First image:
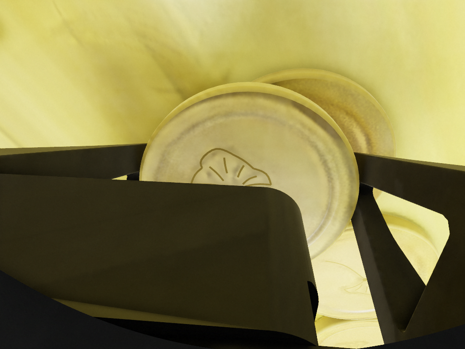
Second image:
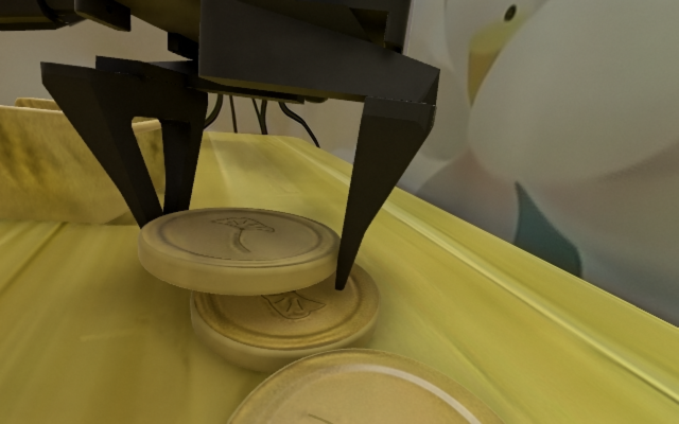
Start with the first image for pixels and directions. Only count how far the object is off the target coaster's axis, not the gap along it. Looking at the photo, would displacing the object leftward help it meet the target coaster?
No
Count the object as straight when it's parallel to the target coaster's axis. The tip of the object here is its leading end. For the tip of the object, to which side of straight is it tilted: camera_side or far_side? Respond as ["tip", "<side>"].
["tip", "far_side"]
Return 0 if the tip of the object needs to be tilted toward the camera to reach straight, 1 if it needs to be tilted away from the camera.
0
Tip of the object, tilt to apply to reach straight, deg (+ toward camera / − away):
6°
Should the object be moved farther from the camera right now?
Yes
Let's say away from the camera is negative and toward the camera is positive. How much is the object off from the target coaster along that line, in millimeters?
+2.1 mm
